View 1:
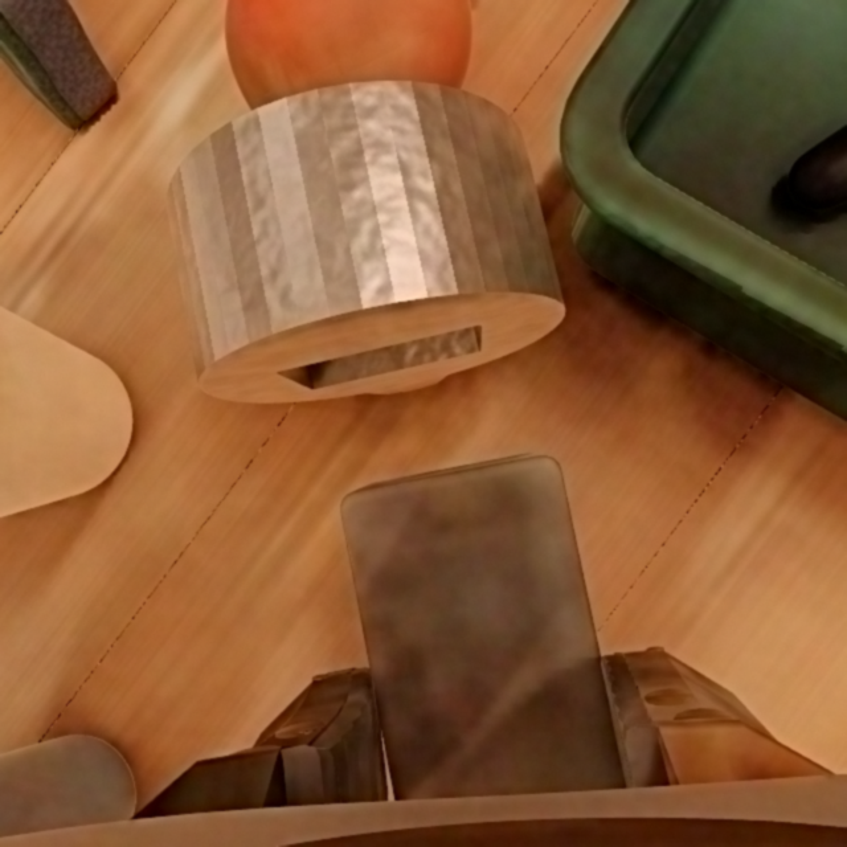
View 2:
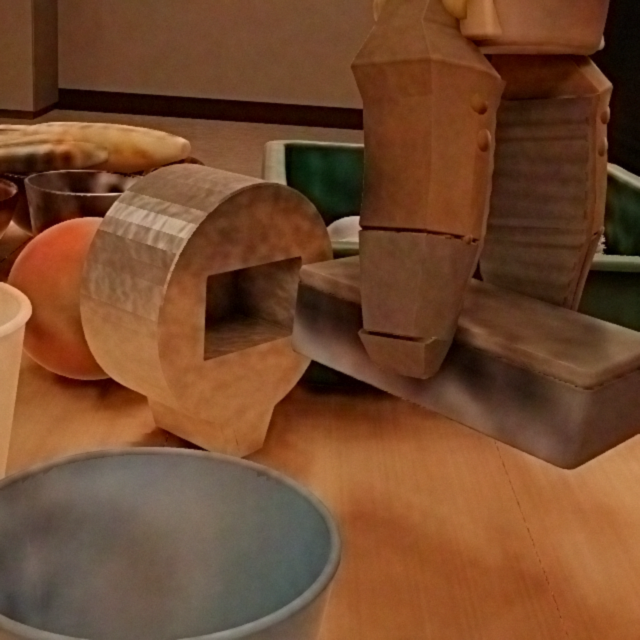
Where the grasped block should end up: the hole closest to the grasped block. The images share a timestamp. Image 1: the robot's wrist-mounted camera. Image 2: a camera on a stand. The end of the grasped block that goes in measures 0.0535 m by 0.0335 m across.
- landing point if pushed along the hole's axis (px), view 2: (274, 277)
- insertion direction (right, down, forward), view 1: [-0.21, -0.97, 0.09]
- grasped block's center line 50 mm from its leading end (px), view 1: (485, 660)
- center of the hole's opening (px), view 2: (254, 306)
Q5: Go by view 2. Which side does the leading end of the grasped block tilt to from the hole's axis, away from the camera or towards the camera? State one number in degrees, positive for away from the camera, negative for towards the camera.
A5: 0.1
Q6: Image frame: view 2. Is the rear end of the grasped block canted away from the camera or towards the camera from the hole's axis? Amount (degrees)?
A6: towards, 0.1°
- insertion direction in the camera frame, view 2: [-0.75, -0.25, 0.61]
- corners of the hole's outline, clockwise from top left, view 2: (206, 276), (302, 255), (296, 333), (203, 361)
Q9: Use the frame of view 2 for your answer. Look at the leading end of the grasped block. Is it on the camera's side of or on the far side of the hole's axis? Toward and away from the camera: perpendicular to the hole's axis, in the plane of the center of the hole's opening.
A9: far side
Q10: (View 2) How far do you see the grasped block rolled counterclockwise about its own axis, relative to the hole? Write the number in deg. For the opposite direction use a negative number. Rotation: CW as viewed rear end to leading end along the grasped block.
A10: -1.1
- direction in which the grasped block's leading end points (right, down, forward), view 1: [-0.19, -0.98, 0.04]
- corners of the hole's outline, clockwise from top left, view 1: (274, 372), (481, 324), (481, 351), (312, 389)
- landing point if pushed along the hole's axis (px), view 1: (420, 344)
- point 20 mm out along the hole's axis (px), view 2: (290, 318)
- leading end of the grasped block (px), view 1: (447, 470)
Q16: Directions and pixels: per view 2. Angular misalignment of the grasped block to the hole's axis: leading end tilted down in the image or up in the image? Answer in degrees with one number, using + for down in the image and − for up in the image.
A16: -2.8
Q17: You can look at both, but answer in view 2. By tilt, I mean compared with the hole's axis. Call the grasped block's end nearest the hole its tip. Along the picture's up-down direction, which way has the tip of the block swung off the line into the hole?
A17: Upward
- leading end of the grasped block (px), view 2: (337, 297)
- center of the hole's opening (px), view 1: (387, 360)
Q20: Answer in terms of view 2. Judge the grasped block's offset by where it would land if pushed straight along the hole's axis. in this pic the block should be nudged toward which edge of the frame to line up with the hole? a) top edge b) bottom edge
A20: b
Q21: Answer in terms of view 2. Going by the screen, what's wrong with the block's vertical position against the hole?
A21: It's high
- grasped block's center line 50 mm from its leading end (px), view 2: (439, 335)
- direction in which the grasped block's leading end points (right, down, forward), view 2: [-0.74, -0.30, 0.61]
